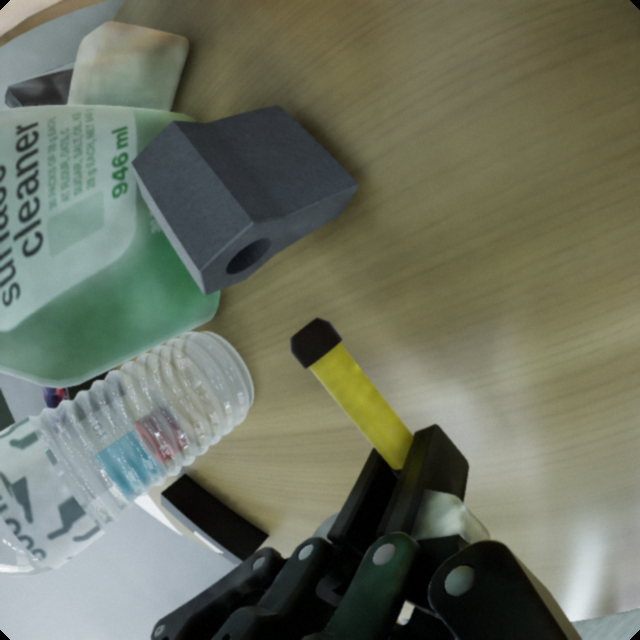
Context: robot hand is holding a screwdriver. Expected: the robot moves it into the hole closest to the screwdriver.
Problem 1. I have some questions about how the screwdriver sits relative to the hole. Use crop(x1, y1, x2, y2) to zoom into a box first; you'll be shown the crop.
crop(100, 110, 430, 440)
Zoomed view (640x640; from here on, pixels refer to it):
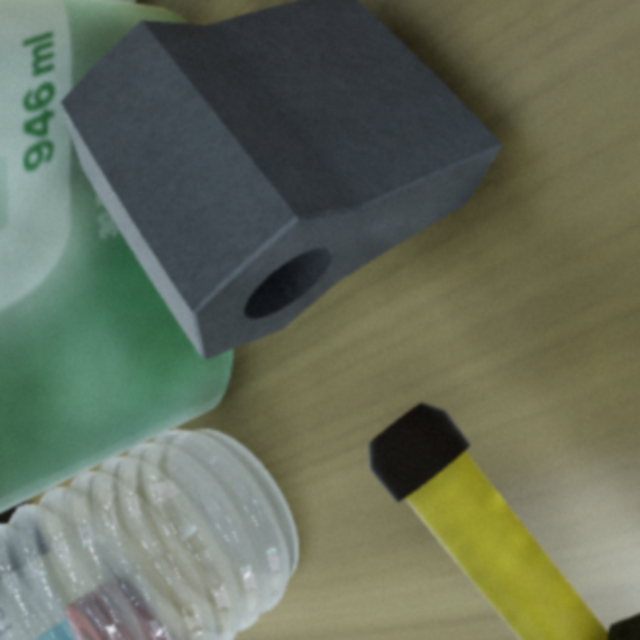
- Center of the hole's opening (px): (288, 284)
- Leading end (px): (394, 423)
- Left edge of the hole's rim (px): (246, 317)
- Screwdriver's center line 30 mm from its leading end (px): (520, 582)
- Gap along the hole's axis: 25.0 mm
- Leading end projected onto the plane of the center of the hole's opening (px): (294, 291)
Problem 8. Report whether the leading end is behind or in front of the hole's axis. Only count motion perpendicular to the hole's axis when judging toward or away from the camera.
Behind
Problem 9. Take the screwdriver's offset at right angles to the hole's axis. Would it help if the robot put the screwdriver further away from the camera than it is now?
No
